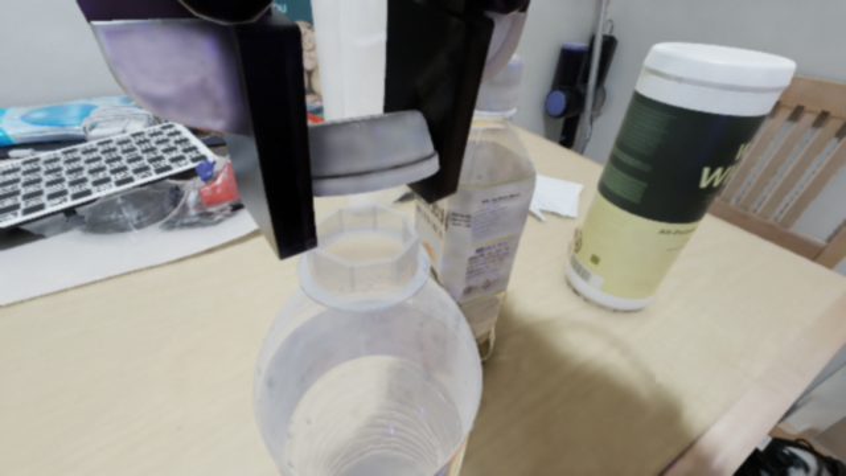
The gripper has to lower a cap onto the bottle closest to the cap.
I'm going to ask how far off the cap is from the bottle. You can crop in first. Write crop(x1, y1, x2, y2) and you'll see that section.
crop(180, 100, 460, 380)
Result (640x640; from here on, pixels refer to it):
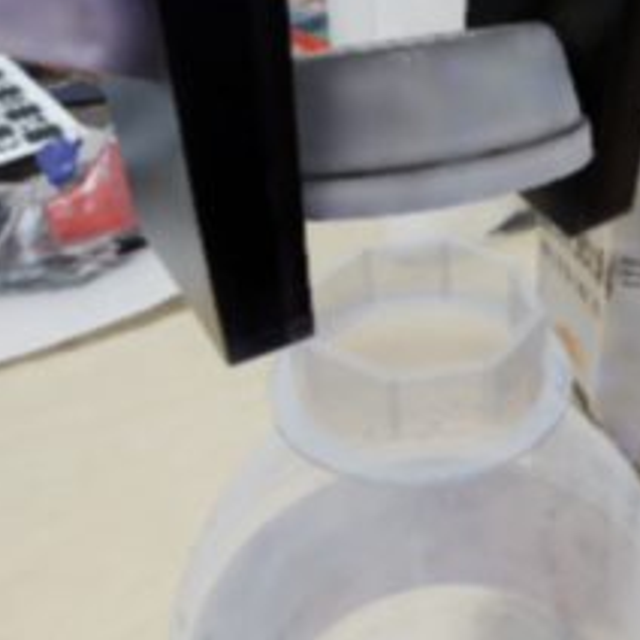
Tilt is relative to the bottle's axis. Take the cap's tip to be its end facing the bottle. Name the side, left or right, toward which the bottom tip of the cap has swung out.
right
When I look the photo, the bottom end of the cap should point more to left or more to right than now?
left
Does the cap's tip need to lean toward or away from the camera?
It needs to lean away from the camera.
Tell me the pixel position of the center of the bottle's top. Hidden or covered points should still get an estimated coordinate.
[421, 298]
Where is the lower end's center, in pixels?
[431, 182]
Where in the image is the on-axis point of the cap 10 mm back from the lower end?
[407, 64]
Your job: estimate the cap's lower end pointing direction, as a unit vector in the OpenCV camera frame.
[0.14, 0.91, 0.39]
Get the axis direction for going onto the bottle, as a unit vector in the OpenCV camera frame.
[-0.05, 0.80, 0.59]
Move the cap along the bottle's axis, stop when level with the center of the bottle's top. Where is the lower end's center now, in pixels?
[435, 293]
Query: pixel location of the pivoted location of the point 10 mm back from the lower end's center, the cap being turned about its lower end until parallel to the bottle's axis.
[426, 69]
